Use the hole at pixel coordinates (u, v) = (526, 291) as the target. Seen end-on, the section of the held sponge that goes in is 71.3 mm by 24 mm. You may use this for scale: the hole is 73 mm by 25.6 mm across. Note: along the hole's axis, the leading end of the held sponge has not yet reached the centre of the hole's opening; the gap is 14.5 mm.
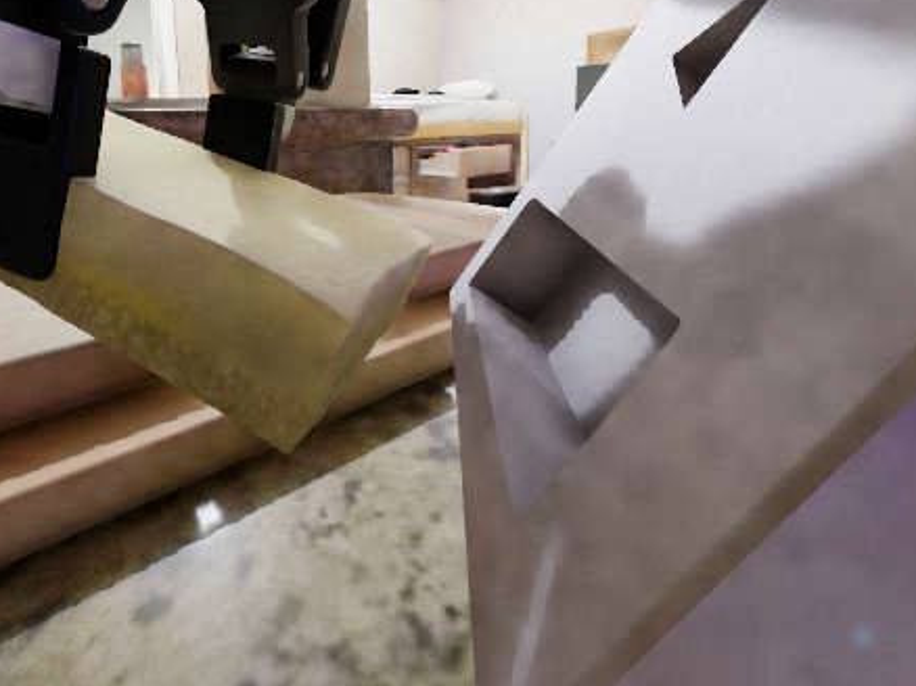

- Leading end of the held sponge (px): (391, 314)
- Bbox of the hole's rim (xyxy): [468, 195, 694, 525]
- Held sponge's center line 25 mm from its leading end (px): (280, 263)
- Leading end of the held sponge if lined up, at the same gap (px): (449, 242)
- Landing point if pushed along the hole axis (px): (456, 358)
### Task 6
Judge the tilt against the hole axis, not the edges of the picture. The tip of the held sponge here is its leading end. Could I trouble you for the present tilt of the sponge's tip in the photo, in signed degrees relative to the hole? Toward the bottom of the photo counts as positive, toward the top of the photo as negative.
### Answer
-10°
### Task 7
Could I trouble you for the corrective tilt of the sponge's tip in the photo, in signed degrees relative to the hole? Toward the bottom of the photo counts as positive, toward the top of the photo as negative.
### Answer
+10°
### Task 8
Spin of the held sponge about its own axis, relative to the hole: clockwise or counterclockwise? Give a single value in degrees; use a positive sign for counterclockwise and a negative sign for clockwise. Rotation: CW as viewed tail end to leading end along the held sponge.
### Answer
2
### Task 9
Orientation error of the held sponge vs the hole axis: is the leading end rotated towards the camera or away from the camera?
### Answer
Towards
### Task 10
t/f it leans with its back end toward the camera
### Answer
false
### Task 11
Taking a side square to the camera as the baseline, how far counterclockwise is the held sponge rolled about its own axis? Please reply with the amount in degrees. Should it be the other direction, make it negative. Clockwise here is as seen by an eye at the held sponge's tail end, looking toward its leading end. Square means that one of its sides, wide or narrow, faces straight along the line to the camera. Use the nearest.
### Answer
-20
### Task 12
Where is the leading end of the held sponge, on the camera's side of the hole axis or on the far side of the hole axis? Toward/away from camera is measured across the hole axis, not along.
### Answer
Far side
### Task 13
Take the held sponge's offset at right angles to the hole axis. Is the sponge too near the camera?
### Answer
No
